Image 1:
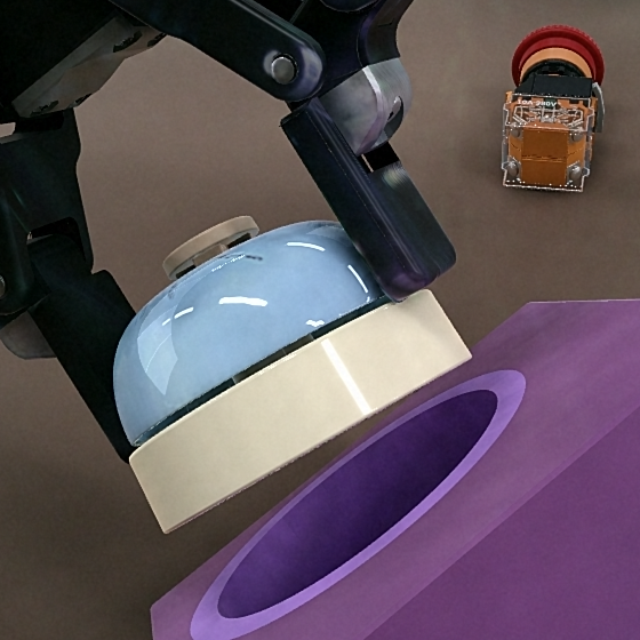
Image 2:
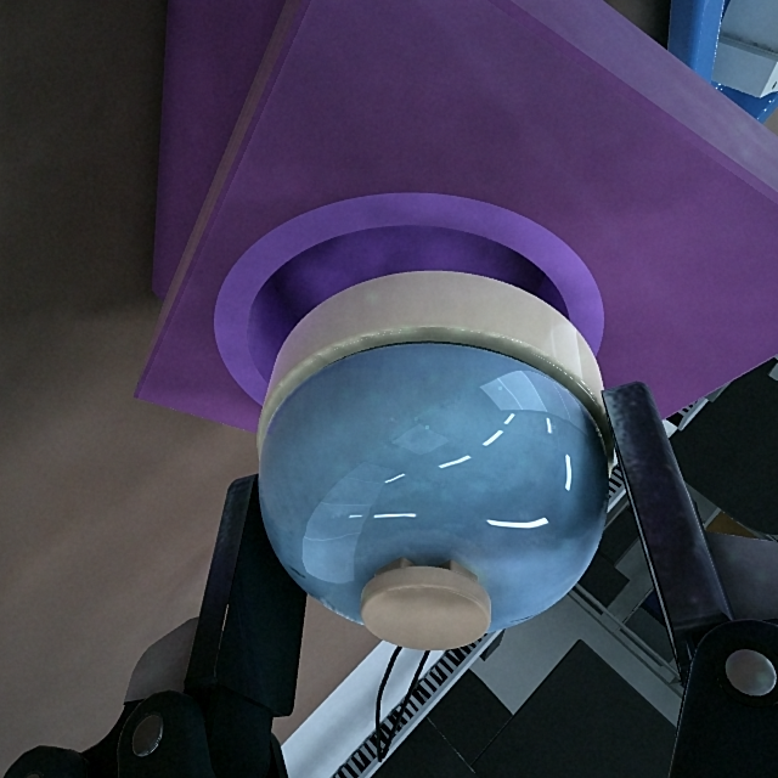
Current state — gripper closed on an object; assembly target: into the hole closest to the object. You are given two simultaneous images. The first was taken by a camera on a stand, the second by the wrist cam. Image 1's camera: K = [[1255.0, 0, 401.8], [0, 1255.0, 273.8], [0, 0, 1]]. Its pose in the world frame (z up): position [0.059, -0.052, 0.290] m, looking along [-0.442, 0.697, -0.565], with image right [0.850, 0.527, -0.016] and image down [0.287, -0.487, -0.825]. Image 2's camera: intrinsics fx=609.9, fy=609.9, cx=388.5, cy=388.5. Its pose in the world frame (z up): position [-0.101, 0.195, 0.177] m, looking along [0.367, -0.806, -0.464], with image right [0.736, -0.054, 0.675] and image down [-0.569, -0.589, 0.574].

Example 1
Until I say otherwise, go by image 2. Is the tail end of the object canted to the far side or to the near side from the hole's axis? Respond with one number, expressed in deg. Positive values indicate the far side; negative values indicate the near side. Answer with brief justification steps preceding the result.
If it were straight, the object would be seen about 56° from end-on
It's seen about 43° from end-on
Its tail end leans 56 - 43 = 13° to the near side, so its leading end points to the far side
=> -13
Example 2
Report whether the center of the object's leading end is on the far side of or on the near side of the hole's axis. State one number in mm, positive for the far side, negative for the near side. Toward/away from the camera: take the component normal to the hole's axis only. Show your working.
Image 2: leading end at (432, 412), hole at (407, 352)
Image 1: leading end at (321, 444), hole at (356, 497)
Let g be the gap along the axis, d the offset away from image 2's camera, and s the offset to the right in image 2
s ≈ 5.1 mm
In image 2 it looks 12.2 mm out along the axis: 0.77 g + 0.64 d - 0.02 s = 12.2
In image 1 it looks 12.0 mm out along the axis: 0.97 g - 0.13 d - 0.18 s = 12.0
Solving: g = 13.7 mm, d = 2.8 mm
=> +2.8
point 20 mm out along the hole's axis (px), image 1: (295, 417)
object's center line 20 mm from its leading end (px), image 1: (270, 353)
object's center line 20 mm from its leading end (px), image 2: (429, 489)
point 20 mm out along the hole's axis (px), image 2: (407, 432)
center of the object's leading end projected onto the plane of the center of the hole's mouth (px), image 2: (431, 360)
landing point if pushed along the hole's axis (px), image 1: (364, 500)
